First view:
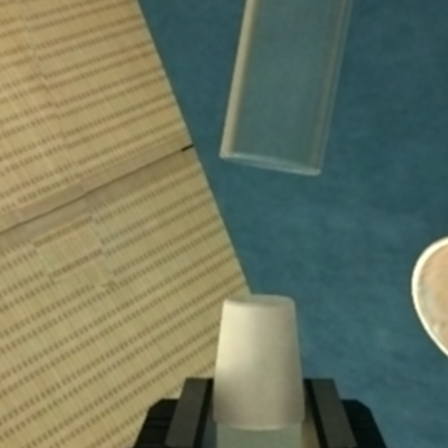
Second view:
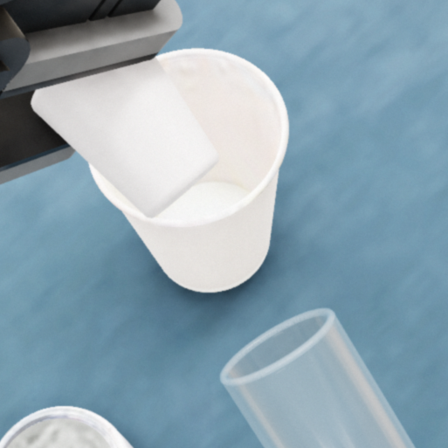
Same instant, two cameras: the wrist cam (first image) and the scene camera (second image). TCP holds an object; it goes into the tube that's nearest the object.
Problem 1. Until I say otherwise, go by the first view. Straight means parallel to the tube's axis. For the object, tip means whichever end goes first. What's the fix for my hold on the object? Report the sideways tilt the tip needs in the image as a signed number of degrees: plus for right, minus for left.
10°
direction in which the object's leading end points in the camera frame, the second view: [0.65, 0.76, 0.07]
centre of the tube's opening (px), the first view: (270, 166)
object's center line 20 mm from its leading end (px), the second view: (104, 92)
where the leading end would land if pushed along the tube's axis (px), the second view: (274, 333)
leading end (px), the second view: (185, 189)
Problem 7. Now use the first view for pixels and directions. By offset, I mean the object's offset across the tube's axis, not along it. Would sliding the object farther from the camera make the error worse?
Yes
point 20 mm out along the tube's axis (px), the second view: (208, 238)
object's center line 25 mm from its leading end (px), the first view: (257, 411)
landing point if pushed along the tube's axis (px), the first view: (282, 170)
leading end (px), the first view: (259, 298)
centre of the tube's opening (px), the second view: (274, 343)
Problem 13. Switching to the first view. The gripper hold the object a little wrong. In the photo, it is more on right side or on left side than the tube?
Right side
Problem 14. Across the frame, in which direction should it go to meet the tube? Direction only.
left
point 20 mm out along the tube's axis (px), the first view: (252, 262)
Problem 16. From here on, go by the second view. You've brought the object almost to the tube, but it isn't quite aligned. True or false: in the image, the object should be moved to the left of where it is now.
True
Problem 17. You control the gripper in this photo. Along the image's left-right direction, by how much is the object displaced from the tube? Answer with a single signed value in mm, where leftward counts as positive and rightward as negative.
-1 mm
